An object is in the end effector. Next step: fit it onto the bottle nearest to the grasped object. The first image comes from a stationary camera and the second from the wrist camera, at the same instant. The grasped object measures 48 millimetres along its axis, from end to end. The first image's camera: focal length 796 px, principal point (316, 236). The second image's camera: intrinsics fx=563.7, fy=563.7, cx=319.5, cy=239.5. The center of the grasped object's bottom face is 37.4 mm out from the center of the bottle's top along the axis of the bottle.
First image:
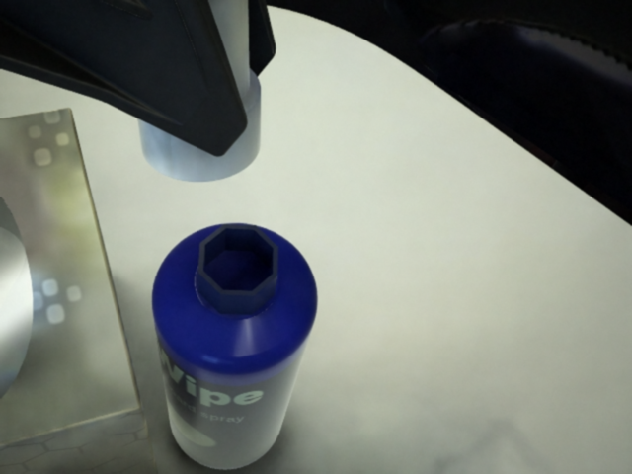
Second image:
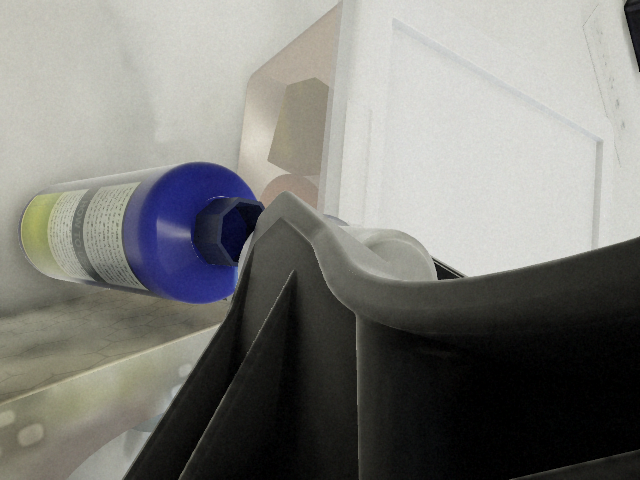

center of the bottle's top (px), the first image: (238, 259)
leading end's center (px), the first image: (201, 144)
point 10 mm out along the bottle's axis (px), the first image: (239, 242)
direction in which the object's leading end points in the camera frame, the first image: [-0.06, 0.70, 0.71]
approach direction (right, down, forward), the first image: [-0.12, 0.47, 0.88]
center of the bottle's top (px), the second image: (246, 233)
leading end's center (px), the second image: (290, 269)
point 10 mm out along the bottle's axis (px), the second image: (266, 233)
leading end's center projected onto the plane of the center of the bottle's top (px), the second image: (210, 263)
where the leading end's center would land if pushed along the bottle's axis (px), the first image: (202, 218)

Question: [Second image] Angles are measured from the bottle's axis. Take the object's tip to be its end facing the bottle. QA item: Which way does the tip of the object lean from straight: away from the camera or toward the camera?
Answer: The tip leans 16° away from the camera.

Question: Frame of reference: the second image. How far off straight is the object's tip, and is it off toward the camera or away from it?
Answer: 16°, away from the camera

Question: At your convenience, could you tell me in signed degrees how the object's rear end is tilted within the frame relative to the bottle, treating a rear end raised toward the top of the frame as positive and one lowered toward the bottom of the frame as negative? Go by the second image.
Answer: -2°

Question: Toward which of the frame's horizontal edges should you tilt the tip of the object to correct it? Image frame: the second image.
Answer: Toward the bottom edge

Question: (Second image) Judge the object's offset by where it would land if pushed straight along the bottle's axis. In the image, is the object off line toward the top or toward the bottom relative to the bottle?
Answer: Toward the bottom

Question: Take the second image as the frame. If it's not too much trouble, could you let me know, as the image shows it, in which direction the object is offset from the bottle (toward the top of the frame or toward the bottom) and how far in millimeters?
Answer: Toward the bottom of the frame, 9.9 mm

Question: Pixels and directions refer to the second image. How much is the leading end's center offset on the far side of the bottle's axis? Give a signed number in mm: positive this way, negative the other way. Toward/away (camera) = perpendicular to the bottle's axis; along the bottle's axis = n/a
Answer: -13.2
